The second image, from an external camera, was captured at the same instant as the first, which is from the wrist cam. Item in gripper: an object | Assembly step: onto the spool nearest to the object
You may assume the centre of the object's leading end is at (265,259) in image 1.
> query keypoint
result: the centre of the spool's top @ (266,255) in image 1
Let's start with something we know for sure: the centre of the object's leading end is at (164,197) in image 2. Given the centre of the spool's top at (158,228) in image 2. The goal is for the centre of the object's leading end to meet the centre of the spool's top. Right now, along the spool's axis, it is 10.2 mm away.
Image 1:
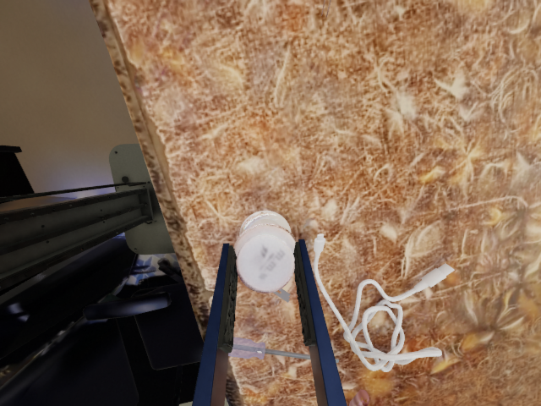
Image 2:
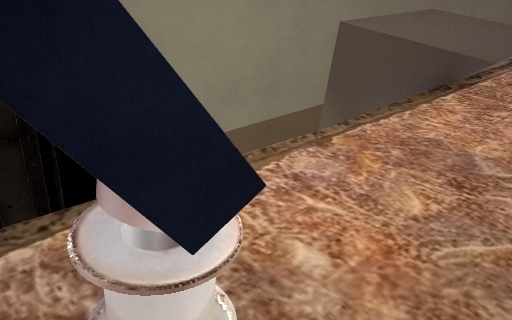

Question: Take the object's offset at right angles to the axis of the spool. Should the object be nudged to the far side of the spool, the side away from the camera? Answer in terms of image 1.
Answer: Yes
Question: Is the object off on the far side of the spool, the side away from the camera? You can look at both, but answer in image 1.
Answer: No
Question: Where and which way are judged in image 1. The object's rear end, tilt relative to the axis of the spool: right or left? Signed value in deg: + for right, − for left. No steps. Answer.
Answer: -1.4
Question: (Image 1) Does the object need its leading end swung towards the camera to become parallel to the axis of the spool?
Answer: yes
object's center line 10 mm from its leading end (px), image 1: (265,264)
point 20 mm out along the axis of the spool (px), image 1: (267,270)
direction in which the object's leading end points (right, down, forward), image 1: [-0.01, -0.02, 1.00]
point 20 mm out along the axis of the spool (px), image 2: (155,172)
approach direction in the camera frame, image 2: [-0.06, 0.88, 0.48]
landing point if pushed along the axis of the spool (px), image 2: (165,224)
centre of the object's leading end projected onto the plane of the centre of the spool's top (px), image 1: (265,252)
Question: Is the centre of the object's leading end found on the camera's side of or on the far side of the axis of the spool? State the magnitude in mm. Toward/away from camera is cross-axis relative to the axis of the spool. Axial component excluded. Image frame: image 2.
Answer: far side, 1.4 mm
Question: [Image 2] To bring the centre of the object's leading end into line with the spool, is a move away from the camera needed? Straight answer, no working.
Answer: no
